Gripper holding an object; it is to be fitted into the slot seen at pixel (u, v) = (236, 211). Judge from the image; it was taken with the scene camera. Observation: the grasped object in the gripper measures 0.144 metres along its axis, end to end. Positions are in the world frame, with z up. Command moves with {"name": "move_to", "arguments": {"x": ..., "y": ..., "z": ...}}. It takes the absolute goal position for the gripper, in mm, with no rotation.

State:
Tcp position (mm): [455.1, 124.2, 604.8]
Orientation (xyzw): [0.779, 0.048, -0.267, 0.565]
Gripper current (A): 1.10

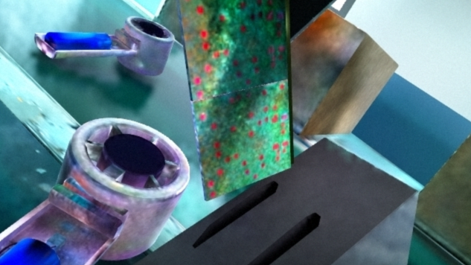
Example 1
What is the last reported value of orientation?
[0.779, 0.048, -0.267, 0.565]
